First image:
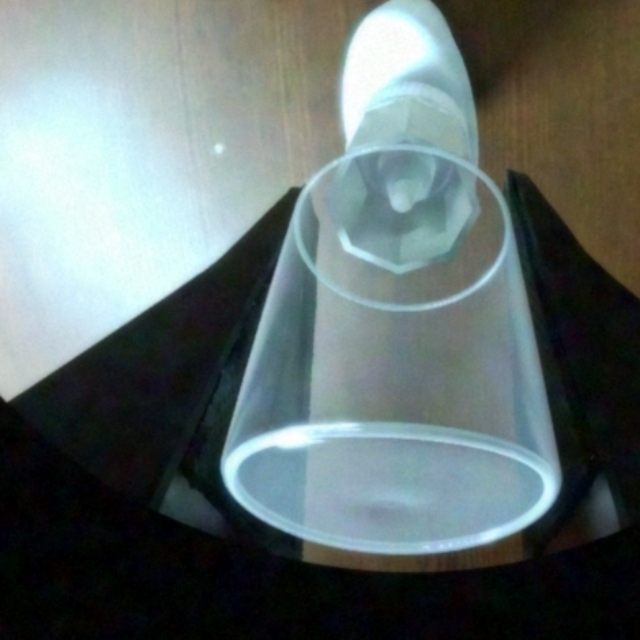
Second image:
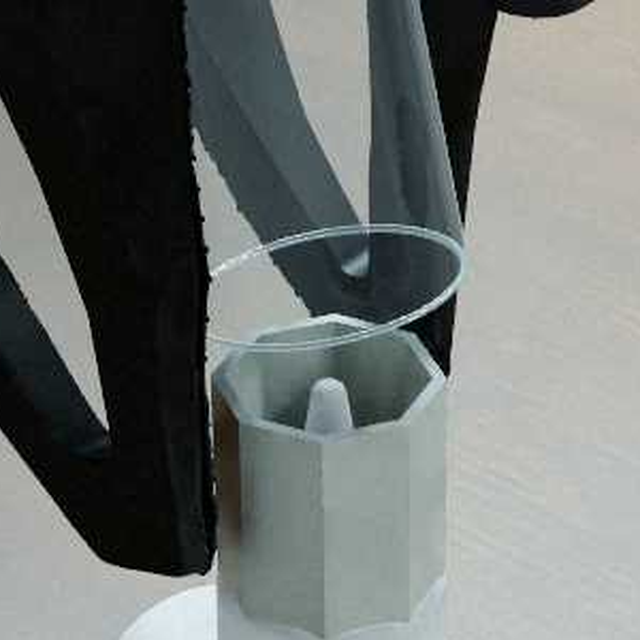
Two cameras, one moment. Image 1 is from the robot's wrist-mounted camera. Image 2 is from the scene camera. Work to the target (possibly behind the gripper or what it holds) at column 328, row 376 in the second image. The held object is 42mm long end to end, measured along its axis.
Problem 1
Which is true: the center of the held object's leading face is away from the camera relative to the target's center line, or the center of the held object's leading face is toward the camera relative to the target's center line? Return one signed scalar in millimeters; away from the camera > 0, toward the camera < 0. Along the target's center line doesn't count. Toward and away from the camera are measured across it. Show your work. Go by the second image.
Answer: The second image: leading end at (325, 289), target at (328, 376)
The first image: leading end at (402, 235), target at (401, 206)
Let g be the gap along the axis, d the offset away from the second image's camera, and s the offset to the right in the second image
s ≈ -0.2 mm
In the second image it looks 9.4 mm out along the axis: 0.84 g + 0.55 d = 9.4
In the first image it looks 0.6 mm across the axis (right is positive): -0.61 d - 0.79 s = 0.6
Solving: g = 11.7 mm, d = -0.7 mm
Answer: -0.7

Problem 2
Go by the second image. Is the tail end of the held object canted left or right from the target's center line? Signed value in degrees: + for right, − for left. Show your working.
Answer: Leading end at (325, 289)
30 mm back along its center line: (273, 24)
If it were straight, that would be at (322, 37)
The difference has a component of 48.7 px left
At about 9.76 px/mm, that's 48.7 / 9.76 = 5.0 mm
Its tail end leans asin(5.0 / 30) = 10° that way, so its leading end points right
Answer: -10

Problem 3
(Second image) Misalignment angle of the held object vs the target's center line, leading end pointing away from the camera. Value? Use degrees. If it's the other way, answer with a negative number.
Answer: -9
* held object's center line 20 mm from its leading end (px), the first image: (397, 340)
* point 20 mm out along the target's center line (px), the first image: (394, 265)
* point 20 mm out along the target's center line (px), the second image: (326, 218)
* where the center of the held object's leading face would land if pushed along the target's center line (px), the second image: (327, 380)
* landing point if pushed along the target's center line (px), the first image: (405, 204)
